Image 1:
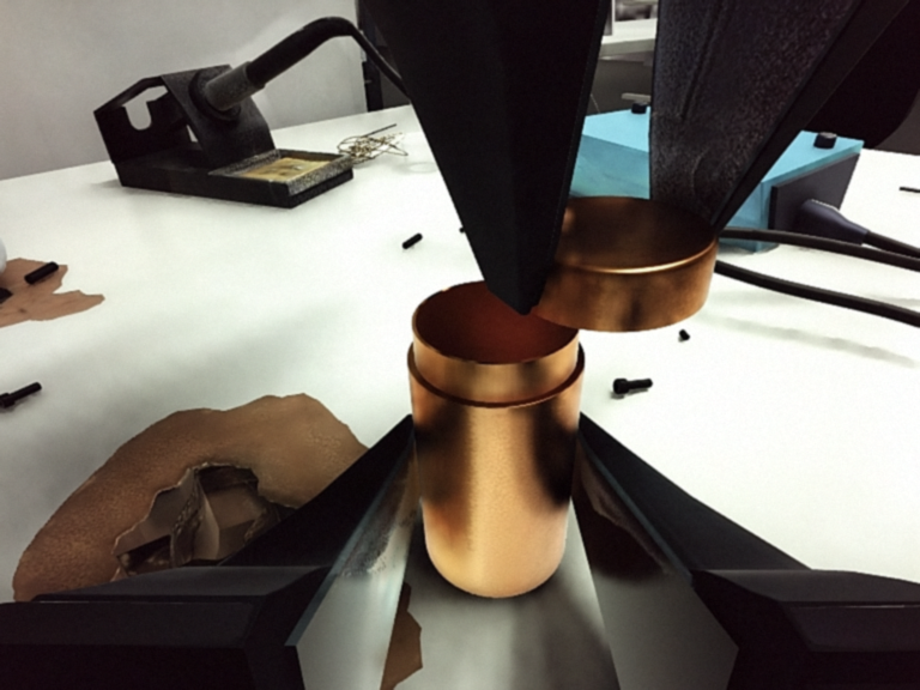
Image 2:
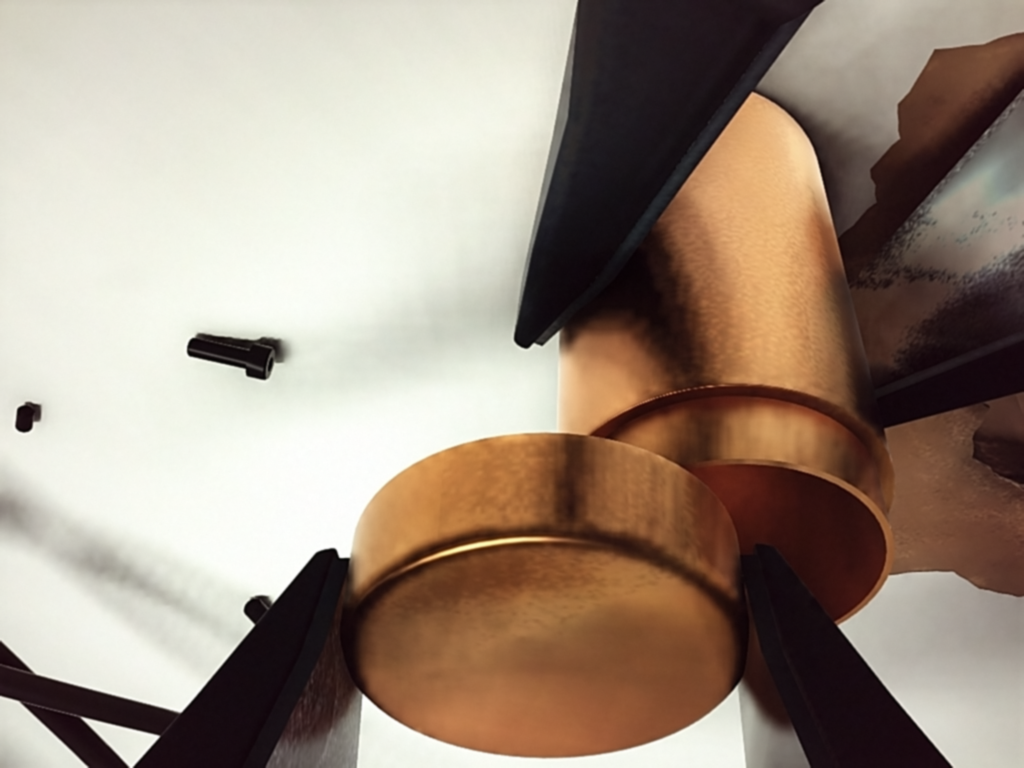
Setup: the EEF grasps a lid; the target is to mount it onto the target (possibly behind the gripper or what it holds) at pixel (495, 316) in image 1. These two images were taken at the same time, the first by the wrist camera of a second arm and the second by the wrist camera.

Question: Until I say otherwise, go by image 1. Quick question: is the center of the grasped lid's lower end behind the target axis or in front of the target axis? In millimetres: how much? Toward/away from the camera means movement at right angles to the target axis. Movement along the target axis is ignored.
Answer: behind, 3 mm
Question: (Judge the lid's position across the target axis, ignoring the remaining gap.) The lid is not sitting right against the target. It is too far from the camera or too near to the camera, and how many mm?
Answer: Too far from the camera, by 3 mm.
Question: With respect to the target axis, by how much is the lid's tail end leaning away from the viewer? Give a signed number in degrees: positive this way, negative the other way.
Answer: -1
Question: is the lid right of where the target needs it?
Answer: yes
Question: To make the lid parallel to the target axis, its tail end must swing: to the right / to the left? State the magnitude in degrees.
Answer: right, 1 deg
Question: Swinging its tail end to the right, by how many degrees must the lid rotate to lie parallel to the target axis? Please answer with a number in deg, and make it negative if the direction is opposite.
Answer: 1
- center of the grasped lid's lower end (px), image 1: (604, 282)
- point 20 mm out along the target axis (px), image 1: (495, 209)
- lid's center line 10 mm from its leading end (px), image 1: (610, 228)
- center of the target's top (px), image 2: (728, 565)
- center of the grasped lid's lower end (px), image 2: (544, 560)
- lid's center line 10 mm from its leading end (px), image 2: (544, 661)
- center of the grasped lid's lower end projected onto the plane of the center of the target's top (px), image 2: (546, 506)
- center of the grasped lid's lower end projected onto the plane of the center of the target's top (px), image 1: (601, 313)
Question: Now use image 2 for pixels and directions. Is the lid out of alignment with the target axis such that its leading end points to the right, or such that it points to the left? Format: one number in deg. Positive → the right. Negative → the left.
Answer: -1
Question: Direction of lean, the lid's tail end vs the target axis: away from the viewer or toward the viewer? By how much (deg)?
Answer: 0 deg
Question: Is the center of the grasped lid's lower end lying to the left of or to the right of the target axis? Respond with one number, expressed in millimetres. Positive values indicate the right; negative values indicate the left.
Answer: -17
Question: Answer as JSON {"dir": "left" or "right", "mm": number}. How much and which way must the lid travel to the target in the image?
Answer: {"dir": "right", "mm": 17}
